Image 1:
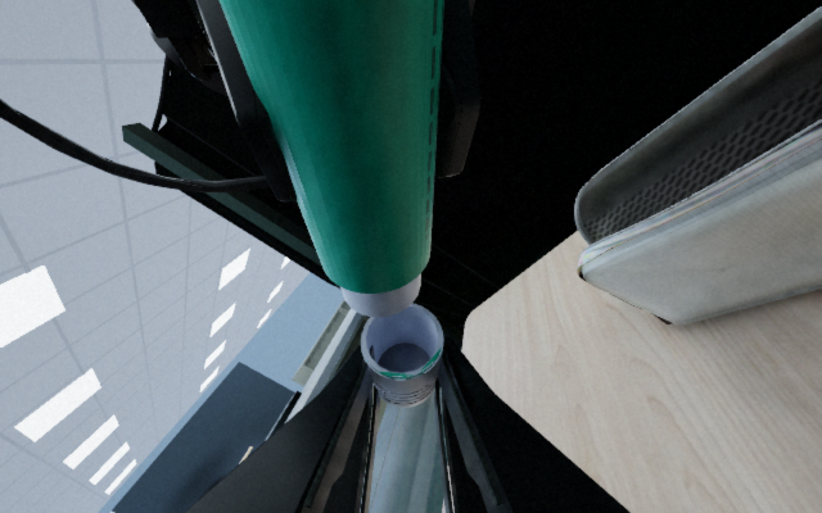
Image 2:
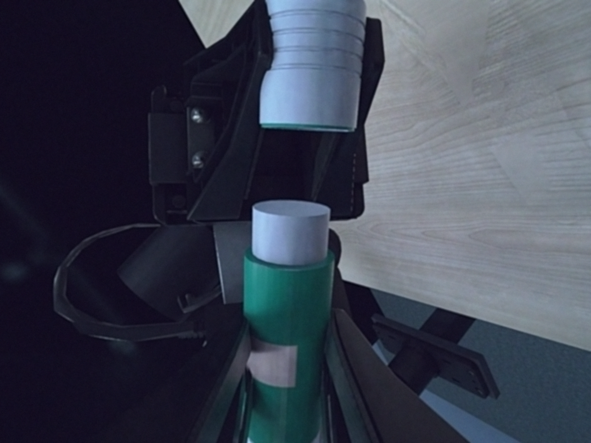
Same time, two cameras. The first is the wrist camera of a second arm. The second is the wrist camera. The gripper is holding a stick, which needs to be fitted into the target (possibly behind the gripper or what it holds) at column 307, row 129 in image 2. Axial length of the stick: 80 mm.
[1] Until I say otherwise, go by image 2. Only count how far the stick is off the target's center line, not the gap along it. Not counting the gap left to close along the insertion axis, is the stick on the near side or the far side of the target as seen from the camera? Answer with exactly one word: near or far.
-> near
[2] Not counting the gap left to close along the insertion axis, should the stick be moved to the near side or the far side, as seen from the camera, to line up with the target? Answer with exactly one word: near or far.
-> far
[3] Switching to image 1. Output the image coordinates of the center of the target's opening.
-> (402, 336)
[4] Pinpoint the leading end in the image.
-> (381, 283)
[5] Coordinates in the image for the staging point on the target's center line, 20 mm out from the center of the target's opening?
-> (399, 298)
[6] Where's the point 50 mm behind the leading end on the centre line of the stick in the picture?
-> (343, 36)
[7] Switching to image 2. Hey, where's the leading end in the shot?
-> (291, 207)
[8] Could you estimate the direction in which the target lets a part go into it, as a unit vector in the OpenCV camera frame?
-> [0.05, -0.97, -0.25]
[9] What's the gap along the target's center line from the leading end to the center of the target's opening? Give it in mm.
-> 19.9 mm
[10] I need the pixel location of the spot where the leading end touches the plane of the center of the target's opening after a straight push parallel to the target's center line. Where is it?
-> (295, 127)
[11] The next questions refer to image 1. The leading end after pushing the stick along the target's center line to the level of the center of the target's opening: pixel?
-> (387, 321)
